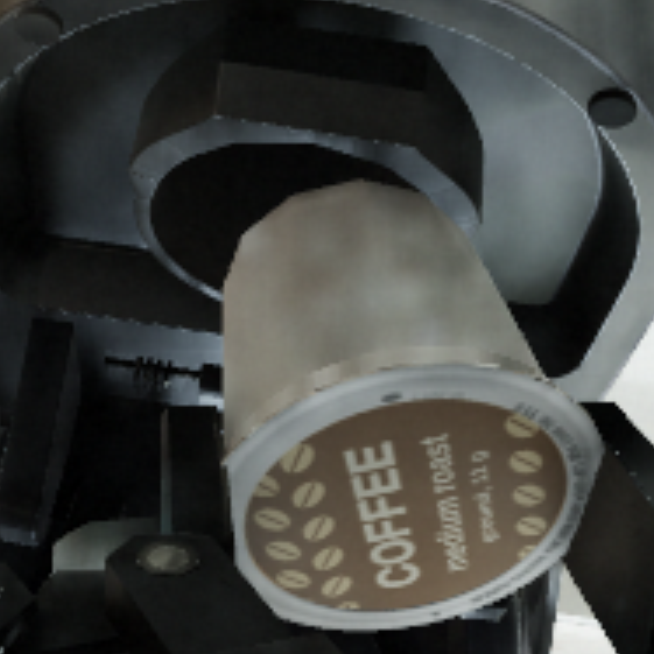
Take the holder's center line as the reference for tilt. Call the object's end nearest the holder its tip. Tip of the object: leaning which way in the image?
Left

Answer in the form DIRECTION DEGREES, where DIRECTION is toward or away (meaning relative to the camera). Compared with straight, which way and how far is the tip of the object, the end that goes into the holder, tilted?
away 16

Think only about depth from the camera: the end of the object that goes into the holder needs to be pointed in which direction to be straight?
Toward the camera

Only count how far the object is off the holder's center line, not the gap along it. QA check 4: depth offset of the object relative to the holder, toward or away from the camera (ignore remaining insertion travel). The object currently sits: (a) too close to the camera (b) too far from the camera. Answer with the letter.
a

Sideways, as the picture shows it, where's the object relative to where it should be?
Too far right
